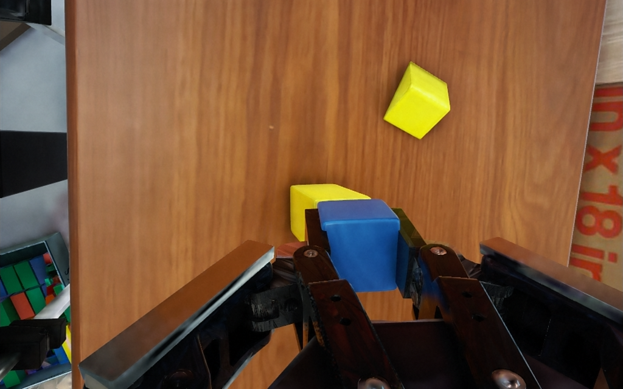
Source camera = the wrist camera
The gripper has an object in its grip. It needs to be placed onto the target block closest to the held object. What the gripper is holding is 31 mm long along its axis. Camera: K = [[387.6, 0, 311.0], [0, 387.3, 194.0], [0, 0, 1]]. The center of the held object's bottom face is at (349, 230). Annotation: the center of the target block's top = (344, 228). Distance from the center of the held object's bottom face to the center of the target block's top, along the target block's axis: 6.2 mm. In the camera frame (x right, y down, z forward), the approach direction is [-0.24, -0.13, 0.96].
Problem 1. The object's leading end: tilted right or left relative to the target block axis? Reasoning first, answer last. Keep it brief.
Leading end at (349, 230)
30 mm back along its center line: (360, 257)
If it were straight, that would be at (375, 248)
The difference has a component of 14.1 px left
At about 2.45 px/mm, that's 14.1 / 2.45 = 5.8 mm
Its rear end leans asin(5.8 / 30) = 11° that way, so its leading end points right
Final answer: right

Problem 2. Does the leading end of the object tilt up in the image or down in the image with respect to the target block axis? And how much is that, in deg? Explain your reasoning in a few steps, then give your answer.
Leading end at (349, 230)
30 mm back along its center line: (360, 257)
If it were straight, that would be at (375, 248)
The difference has a component of 8.2 px down in the image
At about 2.53 px/mm, that's 8.2 / 2.53 = 3.2 mm
Its rear end leans asin(3.2 / 30) = 6° that way, so its leading end points up in the image
Final answer: up, 6°

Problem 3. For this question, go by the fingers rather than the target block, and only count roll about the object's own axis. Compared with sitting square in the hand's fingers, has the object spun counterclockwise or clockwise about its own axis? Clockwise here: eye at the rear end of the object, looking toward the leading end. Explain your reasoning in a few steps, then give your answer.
Across its leading end, its midline runs from (316, 231) to (381, 229)
Square in the fingers, that would run from (316, 230) to (381, 230)
So it's rolled about 2° counterclockwise
Final answer: counterclockwise

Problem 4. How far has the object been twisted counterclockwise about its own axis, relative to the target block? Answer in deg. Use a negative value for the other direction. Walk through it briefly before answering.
Across its leading end, its midline runs from (316, 231) to (381, 229)
Matched to the target block, that would run from (316, 231) to (381, 230)
So it's rolled about 1° counterclockwise
Final answer: 1
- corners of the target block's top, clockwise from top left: (314, 199), (373, 196), (372, 256), (314, 261)
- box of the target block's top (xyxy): [314, 196, 373, 261]
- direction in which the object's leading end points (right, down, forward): [-0.05, -0.24, 0.97]
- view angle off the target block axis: 23°
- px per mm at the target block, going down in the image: 2.1
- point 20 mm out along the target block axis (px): (359, 239)
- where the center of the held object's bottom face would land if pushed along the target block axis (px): (344, 227)
